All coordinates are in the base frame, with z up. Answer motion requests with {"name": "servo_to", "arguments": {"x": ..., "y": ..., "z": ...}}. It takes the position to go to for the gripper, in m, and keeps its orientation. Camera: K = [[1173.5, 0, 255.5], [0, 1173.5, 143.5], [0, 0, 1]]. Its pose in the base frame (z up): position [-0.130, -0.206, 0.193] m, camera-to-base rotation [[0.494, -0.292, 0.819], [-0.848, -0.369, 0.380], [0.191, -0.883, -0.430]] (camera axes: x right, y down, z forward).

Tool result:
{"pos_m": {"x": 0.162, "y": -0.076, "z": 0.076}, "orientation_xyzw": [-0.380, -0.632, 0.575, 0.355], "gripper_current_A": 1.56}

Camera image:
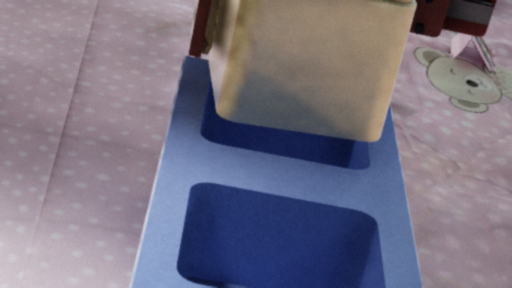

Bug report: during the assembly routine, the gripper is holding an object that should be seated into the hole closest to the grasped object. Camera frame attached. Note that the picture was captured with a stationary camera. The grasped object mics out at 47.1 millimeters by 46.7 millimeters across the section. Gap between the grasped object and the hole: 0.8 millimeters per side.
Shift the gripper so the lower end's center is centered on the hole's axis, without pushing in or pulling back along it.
{"name": "servo_to", "arguments": {"x": 0.162, "y": -0.076, "z": 0.076}}
